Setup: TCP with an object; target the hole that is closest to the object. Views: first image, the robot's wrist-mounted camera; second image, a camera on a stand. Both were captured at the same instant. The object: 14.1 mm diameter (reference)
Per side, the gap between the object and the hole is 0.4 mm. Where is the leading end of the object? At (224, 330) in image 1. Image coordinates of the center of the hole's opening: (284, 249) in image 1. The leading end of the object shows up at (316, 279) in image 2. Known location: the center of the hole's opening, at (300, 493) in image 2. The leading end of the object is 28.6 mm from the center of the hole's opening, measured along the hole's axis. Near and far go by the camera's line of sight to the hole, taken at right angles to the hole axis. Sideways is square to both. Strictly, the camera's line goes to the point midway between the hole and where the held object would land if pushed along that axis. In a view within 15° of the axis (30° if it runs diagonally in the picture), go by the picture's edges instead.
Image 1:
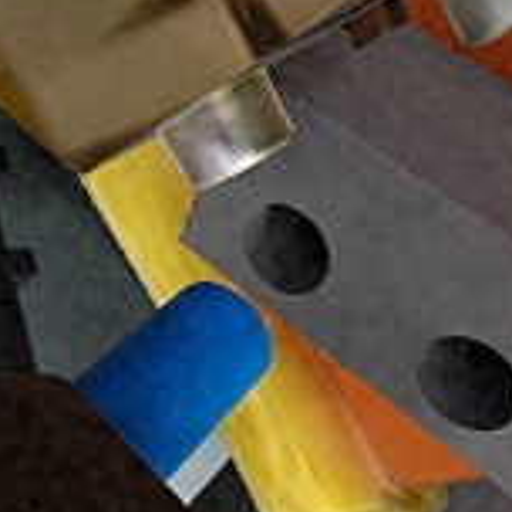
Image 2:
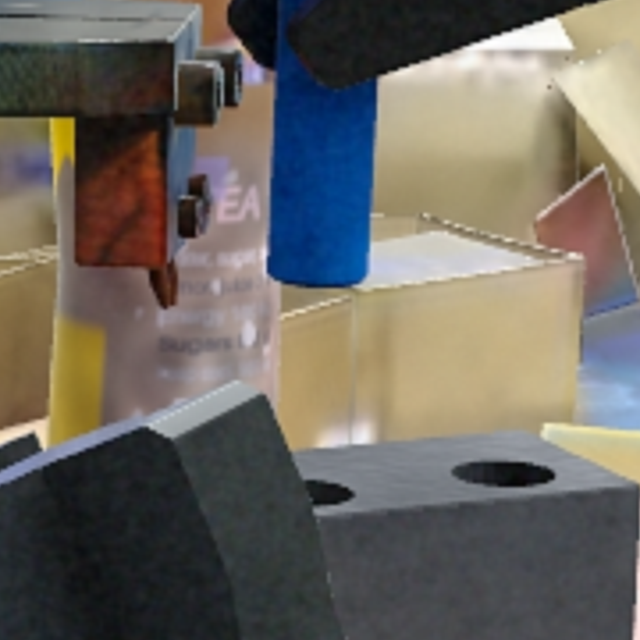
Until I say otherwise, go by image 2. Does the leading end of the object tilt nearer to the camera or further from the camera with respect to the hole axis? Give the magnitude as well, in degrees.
0 degrees
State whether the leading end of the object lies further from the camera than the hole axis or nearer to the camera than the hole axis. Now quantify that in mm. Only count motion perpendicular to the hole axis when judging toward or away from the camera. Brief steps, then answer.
Image 2: leading end at (316, 279), hole at (300, 493)
Image 1: leading end at (224, 330), hole at (284, 249)
Let g be the gap along the axis, d the offset away from image 2's camera, and s the offset to the right in image 2
s ≈ 1.4 mm
In image 2 it looks 29.8 mm out along the axis: 0.97 g + 0.26 d = 29.8
In image 1 it looks 11.9 mm out along the axis: 0.64 g - 0.76 d + 0.12 s = 11.9
Solving: g = 28.4 mm, d = 8.5 mm
Final answer: 8.5 mm further
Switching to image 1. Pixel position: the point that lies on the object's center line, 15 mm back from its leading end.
(153, 398)
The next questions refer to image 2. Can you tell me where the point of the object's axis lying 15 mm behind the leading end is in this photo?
(322, 172)
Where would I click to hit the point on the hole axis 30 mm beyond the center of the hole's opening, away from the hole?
(306, 281)
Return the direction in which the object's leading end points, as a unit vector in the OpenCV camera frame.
[-0.03, 0.96, 0.26]
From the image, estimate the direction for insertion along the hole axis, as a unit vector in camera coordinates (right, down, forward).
[-0.01, 0.97, 0.26]
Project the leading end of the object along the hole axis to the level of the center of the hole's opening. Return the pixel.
(311, 477)
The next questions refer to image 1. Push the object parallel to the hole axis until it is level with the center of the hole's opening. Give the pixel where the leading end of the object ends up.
(329, 235)
